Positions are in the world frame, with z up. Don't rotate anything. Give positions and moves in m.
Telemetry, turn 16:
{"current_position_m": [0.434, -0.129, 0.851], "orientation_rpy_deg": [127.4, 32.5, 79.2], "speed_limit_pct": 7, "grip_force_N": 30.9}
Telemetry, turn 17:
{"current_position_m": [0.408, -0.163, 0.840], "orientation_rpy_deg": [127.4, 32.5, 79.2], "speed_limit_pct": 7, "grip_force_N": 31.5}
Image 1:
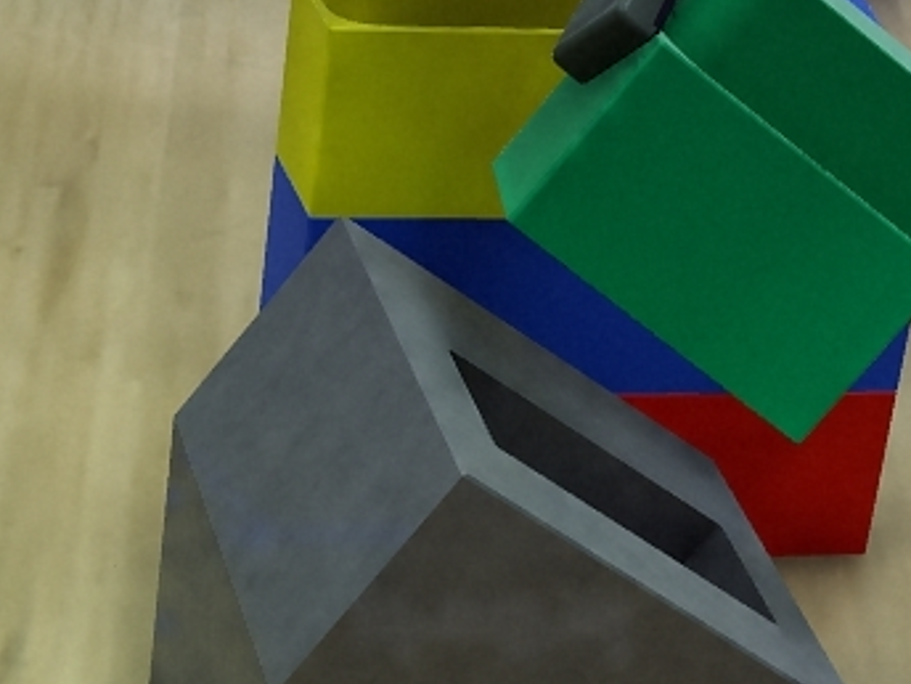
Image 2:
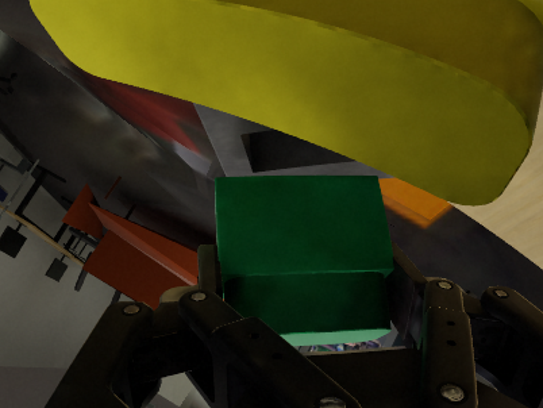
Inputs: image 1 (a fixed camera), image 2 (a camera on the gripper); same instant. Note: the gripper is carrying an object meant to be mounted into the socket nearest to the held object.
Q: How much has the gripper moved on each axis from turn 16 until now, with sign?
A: [-0.026, -0.034, -0.011]

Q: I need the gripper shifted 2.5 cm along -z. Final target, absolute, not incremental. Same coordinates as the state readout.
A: [0.408, -0.163, 0.815]

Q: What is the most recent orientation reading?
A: [127.4, 32.5, 79.2]
